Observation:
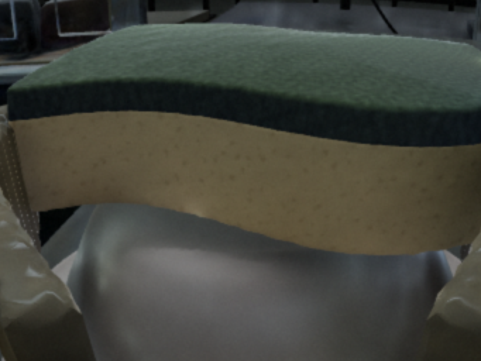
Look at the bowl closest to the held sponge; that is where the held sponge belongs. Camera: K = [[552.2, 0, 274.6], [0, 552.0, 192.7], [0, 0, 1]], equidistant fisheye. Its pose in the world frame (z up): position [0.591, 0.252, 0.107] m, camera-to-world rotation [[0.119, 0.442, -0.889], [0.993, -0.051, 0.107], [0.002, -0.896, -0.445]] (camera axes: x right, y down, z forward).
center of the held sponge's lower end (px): [258, 167]
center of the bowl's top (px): [257, 184]
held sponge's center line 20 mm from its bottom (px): [258, 91]
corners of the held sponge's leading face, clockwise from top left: [6, 212], [144, 111], [448, 136], [471, 274]
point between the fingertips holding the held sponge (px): [251, 136]
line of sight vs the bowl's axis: 65°
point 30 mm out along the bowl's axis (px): [256, 65]
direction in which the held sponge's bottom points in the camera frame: [-0.01, 0.90, 0.44]
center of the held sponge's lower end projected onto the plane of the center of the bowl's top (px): [258, 174]
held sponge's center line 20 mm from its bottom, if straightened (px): [257, 91]

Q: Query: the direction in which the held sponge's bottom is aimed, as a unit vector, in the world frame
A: [0.01, 0.00, -1.00]

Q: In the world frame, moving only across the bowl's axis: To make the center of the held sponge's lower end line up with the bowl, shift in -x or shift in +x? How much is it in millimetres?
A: 5.5 mm +x

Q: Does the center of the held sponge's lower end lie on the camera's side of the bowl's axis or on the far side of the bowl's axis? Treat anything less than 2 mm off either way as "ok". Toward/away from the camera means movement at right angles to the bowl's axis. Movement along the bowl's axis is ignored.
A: far side

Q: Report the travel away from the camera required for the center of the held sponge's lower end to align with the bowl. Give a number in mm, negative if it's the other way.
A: -5.6

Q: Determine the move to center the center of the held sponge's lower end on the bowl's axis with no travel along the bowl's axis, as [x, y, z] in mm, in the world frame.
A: [5.5, -0.7, 0.0]

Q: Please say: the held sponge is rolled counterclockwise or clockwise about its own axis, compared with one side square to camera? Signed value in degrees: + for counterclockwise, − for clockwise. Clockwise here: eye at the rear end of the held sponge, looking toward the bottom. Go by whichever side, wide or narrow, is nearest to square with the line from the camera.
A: -15
